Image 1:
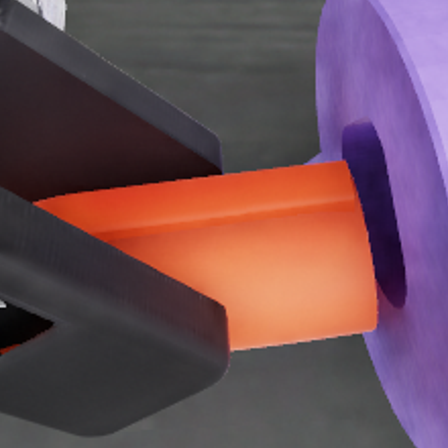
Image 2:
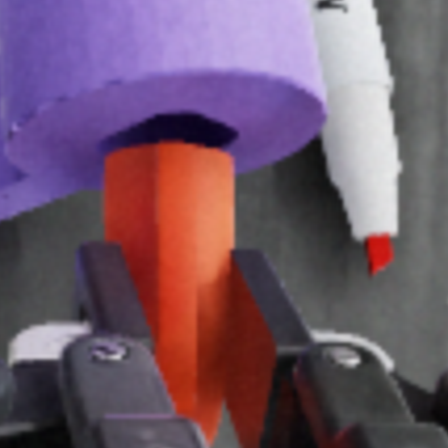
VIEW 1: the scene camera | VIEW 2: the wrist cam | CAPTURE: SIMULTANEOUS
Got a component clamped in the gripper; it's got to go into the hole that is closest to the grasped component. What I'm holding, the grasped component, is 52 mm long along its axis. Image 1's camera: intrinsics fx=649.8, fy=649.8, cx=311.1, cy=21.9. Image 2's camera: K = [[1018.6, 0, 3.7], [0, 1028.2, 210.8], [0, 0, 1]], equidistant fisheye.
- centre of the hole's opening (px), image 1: (370, 204)
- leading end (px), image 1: (358, 235)
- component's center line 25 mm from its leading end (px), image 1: (159, 262)
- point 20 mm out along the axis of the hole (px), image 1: (208, 237)
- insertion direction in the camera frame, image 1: [0.97, -0.14, 0.20]
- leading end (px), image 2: (168, 157)
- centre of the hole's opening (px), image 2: (167, 140)
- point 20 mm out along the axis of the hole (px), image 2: (180, 253)
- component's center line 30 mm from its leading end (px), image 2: (169, 328)
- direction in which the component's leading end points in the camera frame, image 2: [0.04, -0.96, 0.26]
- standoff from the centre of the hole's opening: 0.2 cm
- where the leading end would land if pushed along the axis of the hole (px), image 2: (167, 149)
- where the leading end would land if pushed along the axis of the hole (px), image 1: (369, 233)
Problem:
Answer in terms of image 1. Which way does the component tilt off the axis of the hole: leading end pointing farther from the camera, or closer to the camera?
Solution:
closer
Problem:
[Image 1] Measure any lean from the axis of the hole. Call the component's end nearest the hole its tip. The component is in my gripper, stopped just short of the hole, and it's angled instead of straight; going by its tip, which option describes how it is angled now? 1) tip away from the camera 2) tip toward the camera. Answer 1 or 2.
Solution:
2
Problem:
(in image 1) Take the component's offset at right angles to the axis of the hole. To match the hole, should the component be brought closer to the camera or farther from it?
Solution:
Closer
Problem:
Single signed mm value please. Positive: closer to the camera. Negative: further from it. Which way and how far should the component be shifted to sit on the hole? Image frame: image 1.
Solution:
3
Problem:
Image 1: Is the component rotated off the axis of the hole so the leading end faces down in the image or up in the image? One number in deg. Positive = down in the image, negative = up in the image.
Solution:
4
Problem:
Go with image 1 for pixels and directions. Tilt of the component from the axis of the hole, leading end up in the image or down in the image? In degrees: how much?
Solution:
down, 4 deg
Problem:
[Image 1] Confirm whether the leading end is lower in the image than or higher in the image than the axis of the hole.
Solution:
lower
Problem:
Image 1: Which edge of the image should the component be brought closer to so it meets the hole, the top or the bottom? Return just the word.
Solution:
top
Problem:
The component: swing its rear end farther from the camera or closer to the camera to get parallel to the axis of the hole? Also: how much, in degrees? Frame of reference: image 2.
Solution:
0 deg
